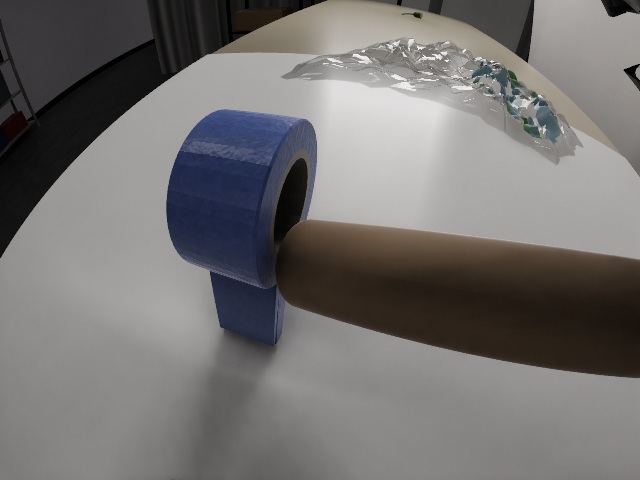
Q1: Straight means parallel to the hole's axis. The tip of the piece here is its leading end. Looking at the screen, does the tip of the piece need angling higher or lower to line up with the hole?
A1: Higher

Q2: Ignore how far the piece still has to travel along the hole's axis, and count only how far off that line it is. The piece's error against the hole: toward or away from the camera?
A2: Away

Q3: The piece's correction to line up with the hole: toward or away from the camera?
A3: Toward

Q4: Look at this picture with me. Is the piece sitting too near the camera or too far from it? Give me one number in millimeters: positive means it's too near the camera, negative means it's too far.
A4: -5.7 mm

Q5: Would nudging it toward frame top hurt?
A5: No

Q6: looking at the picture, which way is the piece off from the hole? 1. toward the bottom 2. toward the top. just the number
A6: 1

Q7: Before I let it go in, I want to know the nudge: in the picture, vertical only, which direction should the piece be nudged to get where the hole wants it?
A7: Up

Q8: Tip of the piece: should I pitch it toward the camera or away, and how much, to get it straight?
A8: Toward, 26.4°

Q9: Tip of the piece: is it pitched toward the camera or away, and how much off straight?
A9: Away, 26.4°
